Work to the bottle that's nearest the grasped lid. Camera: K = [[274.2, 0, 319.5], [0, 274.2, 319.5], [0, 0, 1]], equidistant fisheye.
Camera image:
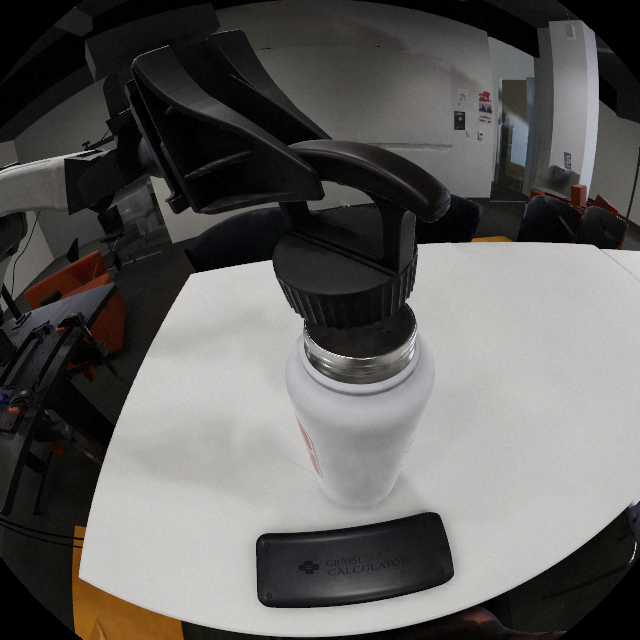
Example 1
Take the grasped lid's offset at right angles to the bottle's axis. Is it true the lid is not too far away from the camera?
No
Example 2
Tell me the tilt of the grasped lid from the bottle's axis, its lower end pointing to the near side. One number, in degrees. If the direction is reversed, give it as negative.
-12
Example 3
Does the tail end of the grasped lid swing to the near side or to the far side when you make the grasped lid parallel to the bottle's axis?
far side
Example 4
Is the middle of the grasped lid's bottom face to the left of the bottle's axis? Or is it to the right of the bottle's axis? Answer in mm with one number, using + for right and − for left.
-5.0
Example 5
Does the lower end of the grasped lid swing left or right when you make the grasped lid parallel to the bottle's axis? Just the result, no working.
left
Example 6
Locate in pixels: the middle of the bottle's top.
[359, 317]
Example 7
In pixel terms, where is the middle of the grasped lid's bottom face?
[348, 276]
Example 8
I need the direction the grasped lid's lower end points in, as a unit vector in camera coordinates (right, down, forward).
[0.19, 0.62, 0.76]
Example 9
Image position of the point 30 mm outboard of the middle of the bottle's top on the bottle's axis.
[358, 264]
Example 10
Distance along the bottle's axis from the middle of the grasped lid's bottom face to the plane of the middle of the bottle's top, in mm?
15.0 mm
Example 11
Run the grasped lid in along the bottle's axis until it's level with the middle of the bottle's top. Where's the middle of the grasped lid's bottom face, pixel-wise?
[349, 300]
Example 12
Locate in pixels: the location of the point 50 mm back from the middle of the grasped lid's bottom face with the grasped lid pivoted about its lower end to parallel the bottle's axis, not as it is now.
[342, 179]
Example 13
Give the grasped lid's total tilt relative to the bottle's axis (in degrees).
12°
